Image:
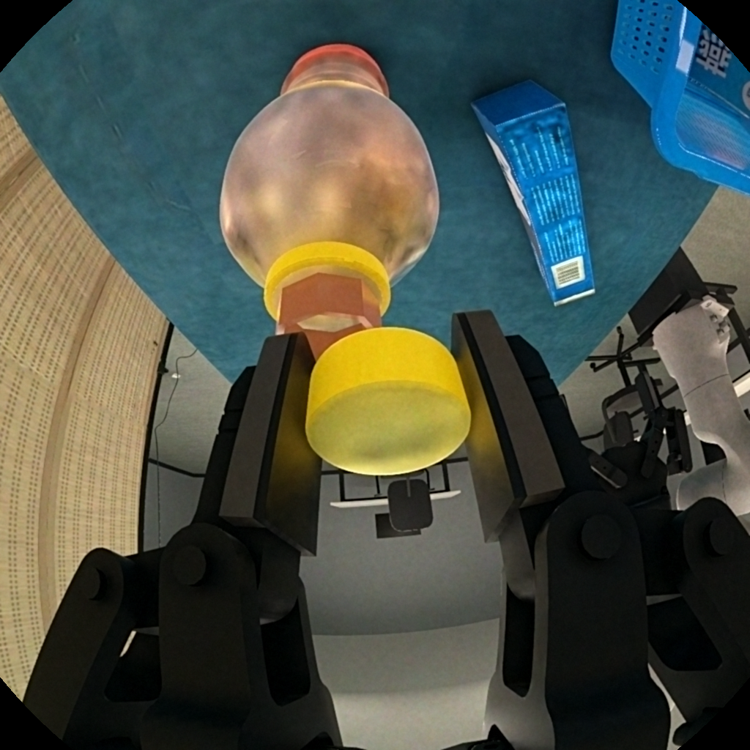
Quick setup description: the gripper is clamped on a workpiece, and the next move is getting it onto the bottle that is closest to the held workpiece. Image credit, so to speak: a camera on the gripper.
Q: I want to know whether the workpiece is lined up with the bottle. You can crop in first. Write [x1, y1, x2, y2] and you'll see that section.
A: [220, 190, 570, 540]
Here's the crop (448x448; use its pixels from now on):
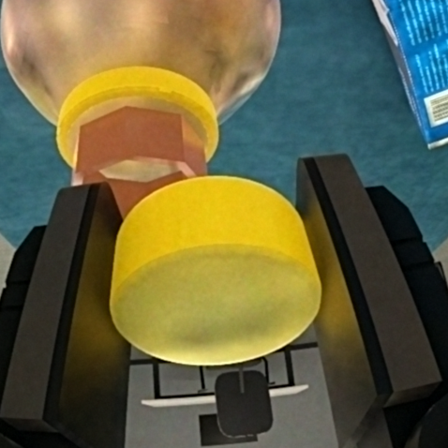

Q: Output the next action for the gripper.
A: Swing the workpiece's rear end 18° away from the camera, pivoting on its leading end. Move the workpiece 11 mm left and 1 mm away from the camera. Then push it straight on.

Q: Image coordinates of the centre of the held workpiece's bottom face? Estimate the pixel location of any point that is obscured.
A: [211, 246]

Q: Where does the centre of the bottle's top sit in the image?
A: [137, 196]

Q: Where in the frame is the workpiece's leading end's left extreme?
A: [117, 249]

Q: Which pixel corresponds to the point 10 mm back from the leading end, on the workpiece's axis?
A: [215, 298]

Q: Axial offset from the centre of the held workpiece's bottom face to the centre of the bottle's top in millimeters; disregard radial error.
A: 11 mm

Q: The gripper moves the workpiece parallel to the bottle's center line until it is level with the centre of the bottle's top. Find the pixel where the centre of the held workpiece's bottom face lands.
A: [205, 188]

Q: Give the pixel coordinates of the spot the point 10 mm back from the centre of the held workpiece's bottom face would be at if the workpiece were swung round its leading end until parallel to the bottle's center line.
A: [217, 307]
